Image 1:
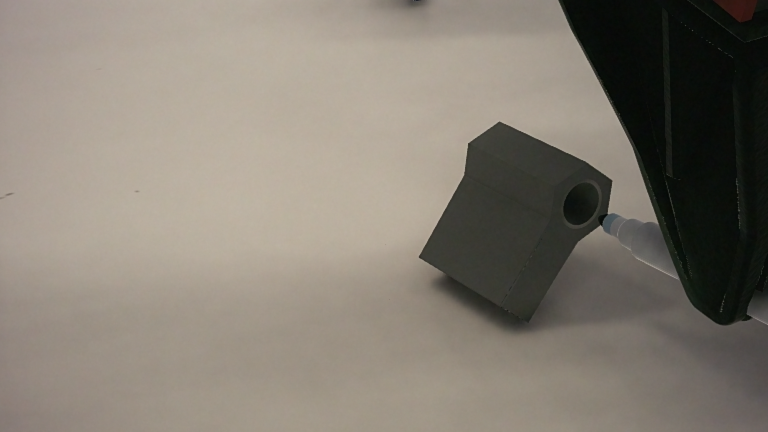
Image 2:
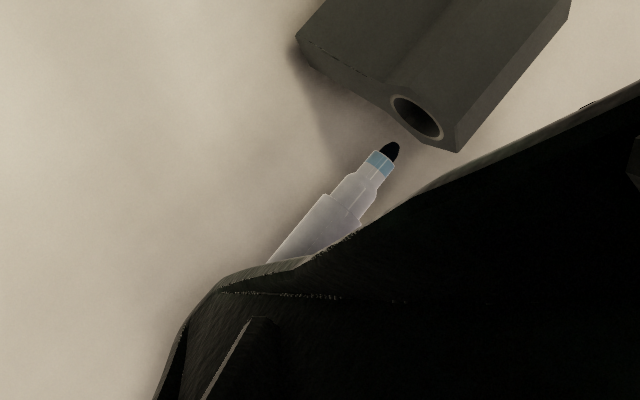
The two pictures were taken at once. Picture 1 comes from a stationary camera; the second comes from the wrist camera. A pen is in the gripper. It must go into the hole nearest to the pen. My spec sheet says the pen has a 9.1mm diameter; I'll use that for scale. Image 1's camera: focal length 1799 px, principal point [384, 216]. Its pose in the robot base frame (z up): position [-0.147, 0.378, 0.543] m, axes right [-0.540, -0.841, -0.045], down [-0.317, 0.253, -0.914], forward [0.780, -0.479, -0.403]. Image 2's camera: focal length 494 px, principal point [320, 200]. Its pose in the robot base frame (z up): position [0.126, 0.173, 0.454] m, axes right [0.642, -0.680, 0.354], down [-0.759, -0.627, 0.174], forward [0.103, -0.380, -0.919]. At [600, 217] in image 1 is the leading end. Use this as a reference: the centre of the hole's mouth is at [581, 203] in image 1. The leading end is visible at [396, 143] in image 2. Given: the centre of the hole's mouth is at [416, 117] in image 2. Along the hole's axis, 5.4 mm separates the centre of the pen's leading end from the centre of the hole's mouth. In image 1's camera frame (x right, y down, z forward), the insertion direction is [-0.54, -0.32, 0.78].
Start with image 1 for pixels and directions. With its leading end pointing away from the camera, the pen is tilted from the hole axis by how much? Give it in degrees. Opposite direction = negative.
0

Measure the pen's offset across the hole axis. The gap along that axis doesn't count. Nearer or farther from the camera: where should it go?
nearer

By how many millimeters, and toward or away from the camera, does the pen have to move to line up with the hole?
2.3 mm toward the camera.
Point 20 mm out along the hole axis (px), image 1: [636, 231]
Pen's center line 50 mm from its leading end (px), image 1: [750, 292]
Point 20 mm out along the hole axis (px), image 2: [347, 200]
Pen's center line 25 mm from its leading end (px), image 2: [312, 246]
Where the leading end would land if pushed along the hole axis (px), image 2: [414, 122]
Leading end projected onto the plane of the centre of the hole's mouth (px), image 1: [585, 210]

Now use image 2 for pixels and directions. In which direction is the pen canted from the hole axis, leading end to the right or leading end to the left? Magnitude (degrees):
0°
